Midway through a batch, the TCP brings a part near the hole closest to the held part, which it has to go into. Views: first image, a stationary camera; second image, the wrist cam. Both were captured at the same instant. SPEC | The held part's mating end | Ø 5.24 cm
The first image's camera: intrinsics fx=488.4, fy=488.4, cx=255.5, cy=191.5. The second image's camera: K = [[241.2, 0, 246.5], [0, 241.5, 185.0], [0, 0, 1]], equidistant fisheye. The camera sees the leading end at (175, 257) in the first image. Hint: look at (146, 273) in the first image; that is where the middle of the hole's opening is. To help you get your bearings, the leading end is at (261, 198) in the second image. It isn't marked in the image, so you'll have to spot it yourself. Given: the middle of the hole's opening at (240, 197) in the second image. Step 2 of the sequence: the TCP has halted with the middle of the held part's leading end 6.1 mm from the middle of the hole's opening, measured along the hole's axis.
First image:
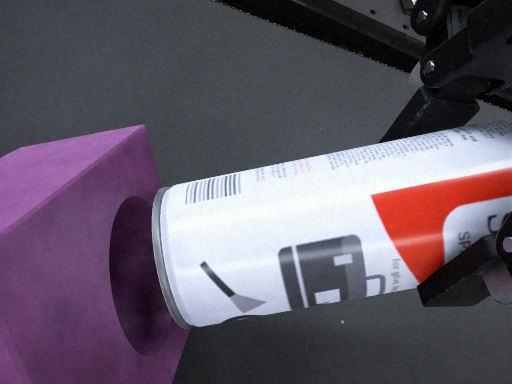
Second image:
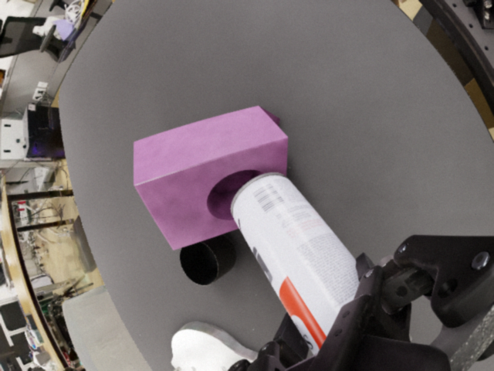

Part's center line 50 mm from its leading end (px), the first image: (308, 231)
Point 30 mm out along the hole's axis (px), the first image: (231, 261)
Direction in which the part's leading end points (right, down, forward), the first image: [-0.98, 0.19, 0.08]
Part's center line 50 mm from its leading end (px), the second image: (295, 247)
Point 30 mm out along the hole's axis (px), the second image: (254, 226)
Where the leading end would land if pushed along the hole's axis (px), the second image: (258, 193)
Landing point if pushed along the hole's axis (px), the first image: (159, 259)
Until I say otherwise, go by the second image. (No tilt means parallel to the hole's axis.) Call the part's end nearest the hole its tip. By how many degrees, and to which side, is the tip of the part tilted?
5° to the left
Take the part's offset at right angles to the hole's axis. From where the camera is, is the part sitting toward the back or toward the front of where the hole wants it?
back
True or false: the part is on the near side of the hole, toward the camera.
False
